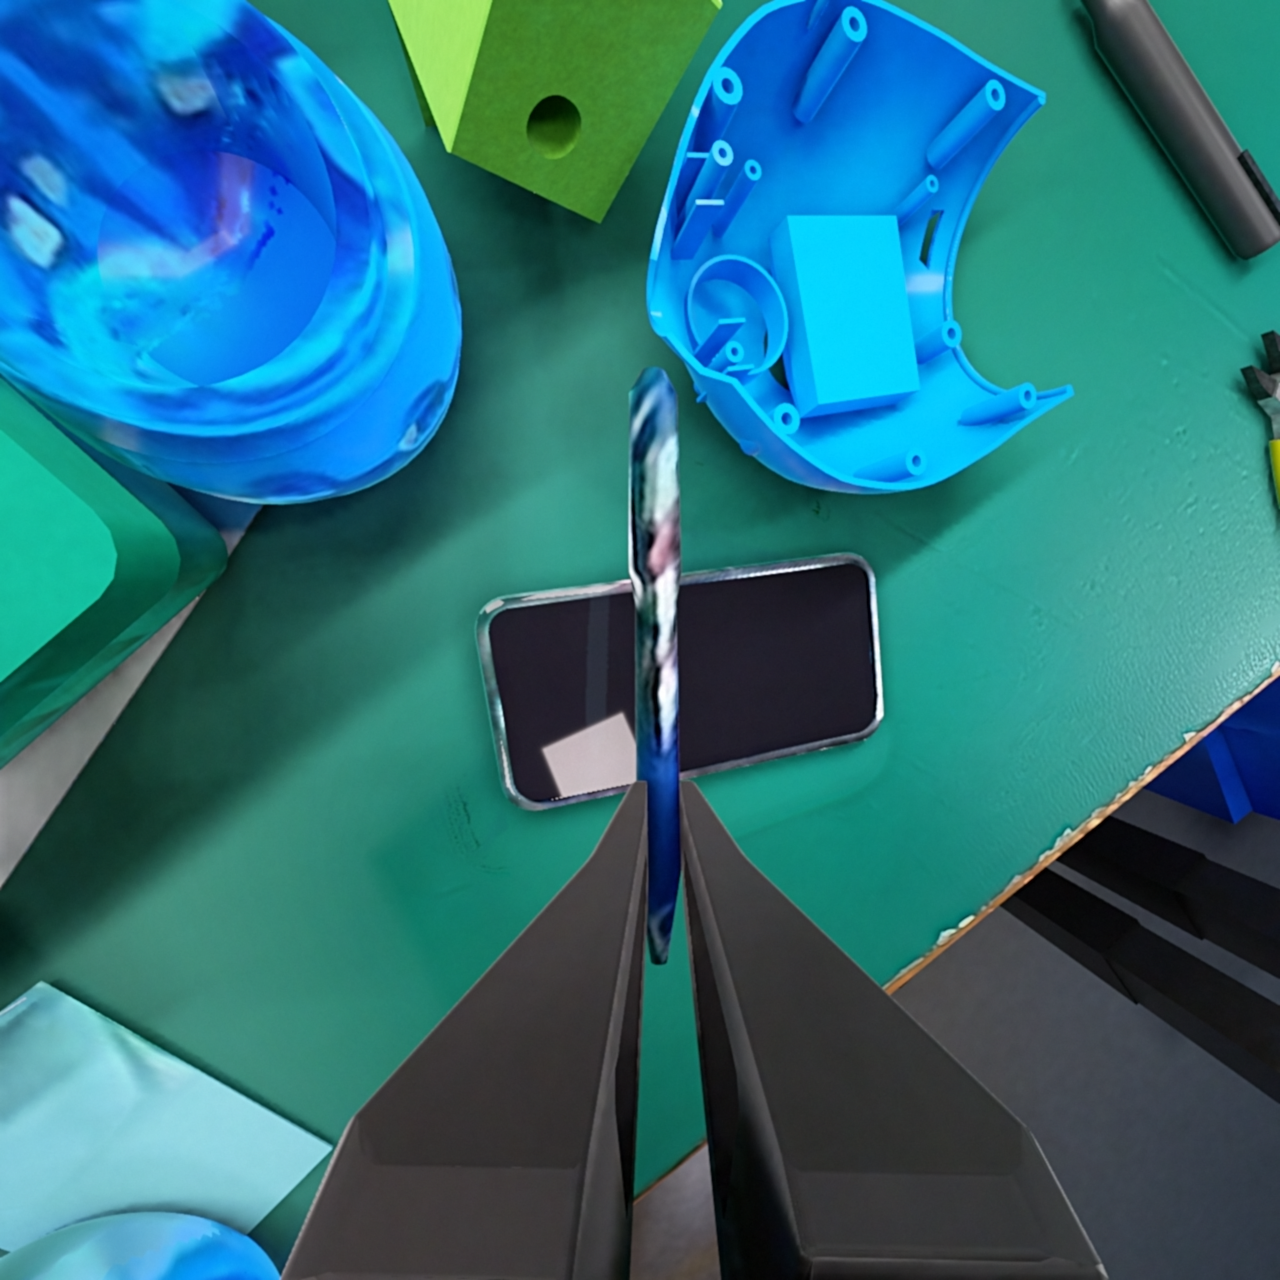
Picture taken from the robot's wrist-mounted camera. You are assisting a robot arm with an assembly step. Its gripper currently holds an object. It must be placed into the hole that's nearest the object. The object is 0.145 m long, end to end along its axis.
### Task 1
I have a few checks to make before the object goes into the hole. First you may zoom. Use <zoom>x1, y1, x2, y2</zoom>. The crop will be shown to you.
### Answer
<zoom>340, 0, 980, 640</zoom>
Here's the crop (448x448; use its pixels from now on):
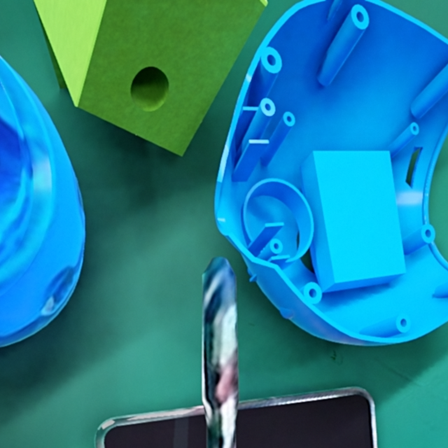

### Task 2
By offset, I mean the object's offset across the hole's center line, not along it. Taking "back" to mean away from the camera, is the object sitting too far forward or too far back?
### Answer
too far forward

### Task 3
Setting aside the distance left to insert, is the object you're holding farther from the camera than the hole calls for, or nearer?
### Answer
Nearer

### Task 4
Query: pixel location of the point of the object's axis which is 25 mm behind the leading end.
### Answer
(219, 329)

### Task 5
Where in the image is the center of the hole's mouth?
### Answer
(150, 90)

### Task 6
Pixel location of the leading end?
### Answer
(219, 260)

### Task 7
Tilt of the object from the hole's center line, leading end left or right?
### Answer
right

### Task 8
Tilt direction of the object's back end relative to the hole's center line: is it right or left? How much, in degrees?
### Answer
20.5° left

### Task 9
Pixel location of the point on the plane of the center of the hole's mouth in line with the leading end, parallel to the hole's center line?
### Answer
(146, 83)
